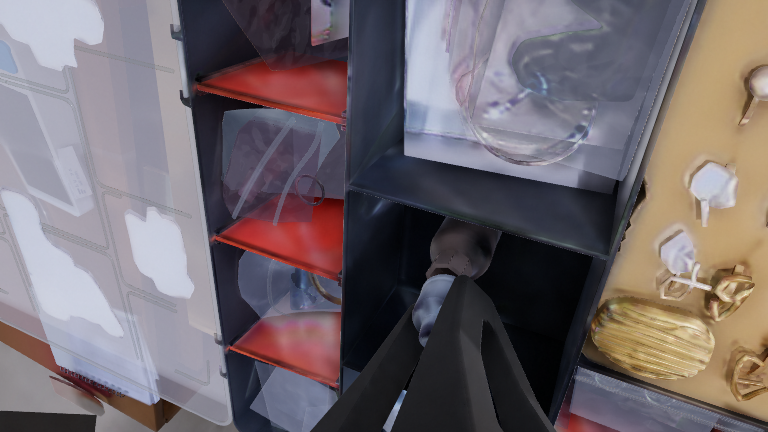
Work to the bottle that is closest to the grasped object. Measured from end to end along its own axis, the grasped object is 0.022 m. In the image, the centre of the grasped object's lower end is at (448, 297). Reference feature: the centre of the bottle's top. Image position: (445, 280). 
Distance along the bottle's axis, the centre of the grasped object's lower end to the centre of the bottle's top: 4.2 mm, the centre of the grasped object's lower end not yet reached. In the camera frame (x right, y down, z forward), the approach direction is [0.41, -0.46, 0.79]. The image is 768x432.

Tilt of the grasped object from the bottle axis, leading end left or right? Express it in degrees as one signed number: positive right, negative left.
-2
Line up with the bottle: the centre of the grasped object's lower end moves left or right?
left
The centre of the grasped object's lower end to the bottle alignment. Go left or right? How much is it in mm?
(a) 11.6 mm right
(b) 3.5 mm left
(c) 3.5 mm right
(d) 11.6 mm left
b
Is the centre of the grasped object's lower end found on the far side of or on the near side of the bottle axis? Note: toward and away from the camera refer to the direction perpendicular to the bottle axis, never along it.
far side
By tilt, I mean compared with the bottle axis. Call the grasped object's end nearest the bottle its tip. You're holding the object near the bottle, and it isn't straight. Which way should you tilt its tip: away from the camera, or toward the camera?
toward
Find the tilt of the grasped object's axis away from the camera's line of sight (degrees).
36
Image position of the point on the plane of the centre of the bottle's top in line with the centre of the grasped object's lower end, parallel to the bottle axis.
(453, 289)
